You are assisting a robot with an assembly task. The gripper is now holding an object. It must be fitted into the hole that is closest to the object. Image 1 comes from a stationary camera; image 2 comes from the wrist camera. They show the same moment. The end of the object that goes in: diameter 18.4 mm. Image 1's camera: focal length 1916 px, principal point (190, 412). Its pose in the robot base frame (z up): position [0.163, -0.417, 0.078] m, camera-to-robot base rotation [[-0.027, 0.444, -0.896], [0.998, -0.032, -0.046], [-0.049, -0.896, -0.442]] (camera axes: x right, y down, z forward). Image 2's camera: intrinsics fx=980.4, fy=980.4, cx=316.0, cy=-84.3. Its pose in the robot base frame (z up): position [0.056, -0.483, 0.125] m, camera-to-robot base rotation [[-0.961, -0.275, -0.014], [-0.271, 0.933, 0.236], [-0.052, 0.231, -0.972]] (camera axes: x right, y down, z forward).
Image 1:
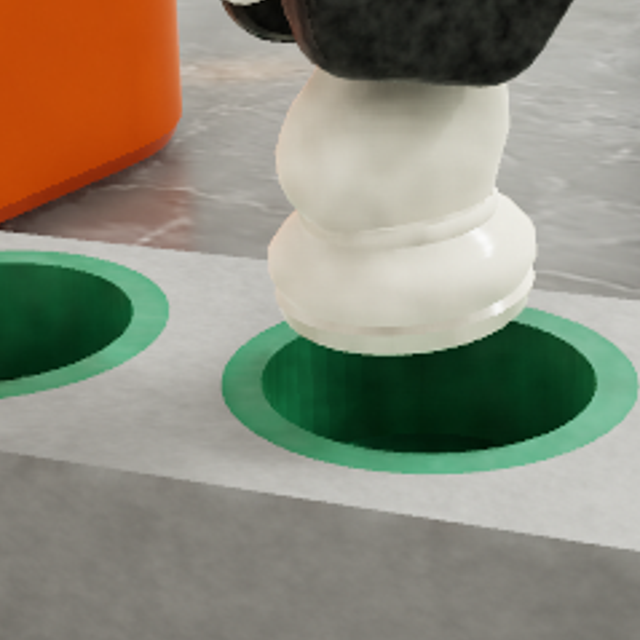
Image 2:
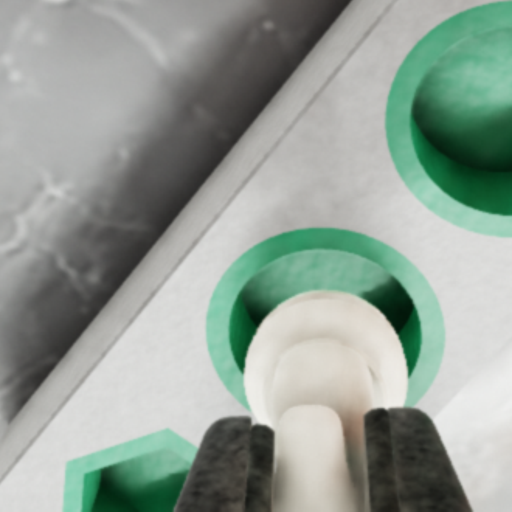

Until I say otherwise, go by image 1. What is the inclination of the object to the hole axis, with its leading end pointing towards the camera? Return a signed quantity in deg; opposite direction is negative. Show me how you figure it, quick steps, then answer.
Leading end at (404, 304)
10 mm back along its center line: (395, 169)
If it were straight, that would be at (405, 168)
The difference has a component of 0.8 px nearer to the camera
At about 4.9 px/mm, that's 0.8 / 4.9 = 0.2 mm
Its rear end leans asin(0.2 / 10) = 1° that way, so its leading end points further from the camera
Final answer: -1

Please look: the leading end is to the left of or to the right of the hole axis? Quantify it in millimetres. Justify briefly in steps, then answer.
Leading end at (404, 304), hole at (427, 376)
Gap along the axis ≈ 5.6 mm
Pushed straight in, it lands at (404, 377)
Its miss has a component of 22.3 px to the left
Scale that way ≈ 14.12 px/mm
Offset = 22.3 / 14.12 = 1.6 mm
Final answer: 1.6 mm left
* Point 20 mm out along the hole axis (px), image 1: (428, 105)
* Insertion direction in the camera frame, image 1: [0.05, 0.90, 0.44]
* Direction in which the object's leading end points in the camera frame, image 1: [0.12, 0.89, 0.45]
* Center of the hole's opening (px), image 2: (324, 335)
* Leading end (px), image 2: (326, 355)
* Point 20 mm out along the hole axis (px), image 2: (316, 461)
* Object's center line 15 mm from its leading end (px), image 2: (321, 444)
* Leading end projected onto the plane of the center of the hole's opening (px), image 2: (328, 324)
